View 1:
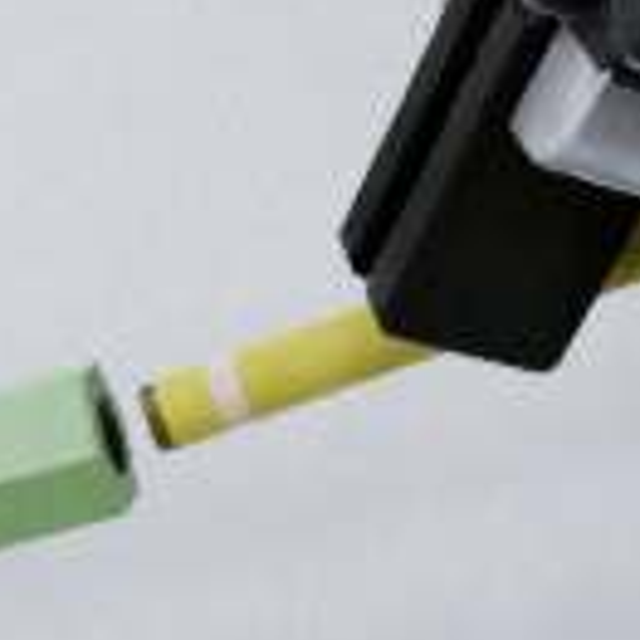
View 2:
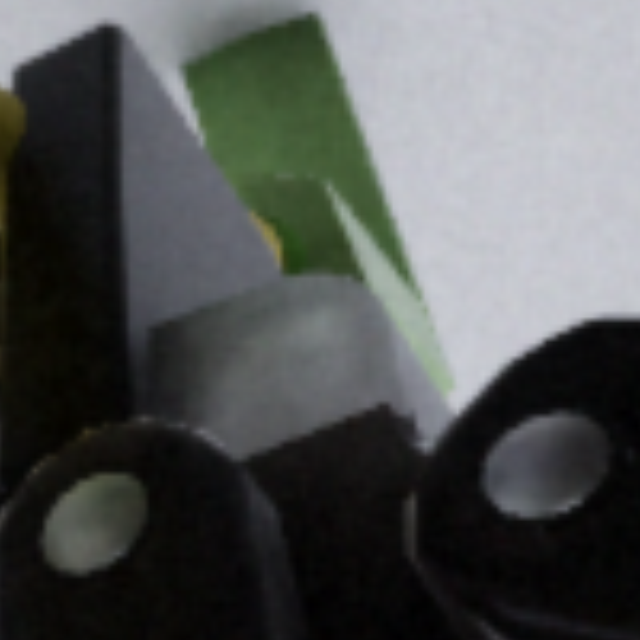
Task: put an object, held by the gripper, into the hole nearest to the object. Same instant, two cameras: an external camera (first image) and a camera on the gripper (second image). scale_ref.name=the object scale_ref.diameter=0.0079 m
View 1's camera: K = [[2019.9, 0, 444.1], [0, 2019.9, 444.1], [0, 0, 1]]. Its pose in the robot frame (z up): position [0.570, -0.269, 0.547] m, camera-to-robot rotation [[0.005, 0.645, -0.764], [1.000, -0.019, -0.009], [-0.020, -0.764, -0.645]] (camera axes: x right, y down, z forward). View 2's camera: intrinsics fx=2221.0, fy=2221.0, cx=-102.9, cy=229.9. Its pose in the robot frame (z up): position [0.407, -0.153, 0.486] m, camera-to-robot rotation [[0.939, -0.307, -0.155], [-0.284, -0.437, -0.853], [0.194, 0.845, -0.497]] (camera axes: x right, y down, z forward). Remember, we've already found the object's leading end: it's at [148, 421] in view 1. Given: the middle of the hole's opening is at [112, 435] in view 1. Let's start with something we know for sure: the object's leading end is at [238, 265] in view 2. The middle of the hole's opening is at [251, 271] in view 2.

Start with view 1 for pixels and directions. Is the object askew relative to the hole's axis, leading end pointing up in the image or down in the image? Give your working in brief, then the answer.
Leading end at [148, 421]
20 mm back along its center line: [325, 357]
If it were straight, that would be at [329, 371]
The difference has a component of 15.1 px up in the image
At about 9.43 px/mm, that's 15.1 / 9.43 = 1.6 mm
Its tail end leans asin(1.6 / 20) = 5° that way, so its leading end points down in the image
Answer: Down
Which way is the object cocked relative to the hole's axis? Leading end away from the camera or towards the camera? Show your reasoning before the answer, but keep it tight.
If it were straight, the object would be seen about 79° from end-on
It's seen about 85° from end-on
Its tail end leans 85 - 79 = 6° away from the camera, so its leading end points towards the camera
Answer: Towards
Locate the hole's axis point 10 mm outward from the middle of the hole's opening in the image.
[202, 410]
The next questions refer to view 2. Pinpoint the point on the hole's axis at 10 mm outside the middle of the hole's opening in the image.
[223, 245]
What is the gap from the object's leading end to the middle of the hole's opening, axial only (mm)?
4.2
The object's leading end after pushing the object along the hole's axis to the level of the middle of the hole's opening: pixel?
[249, 276]
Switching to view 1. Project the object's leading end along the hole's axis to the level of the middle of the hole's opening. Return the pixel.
[111, 432]
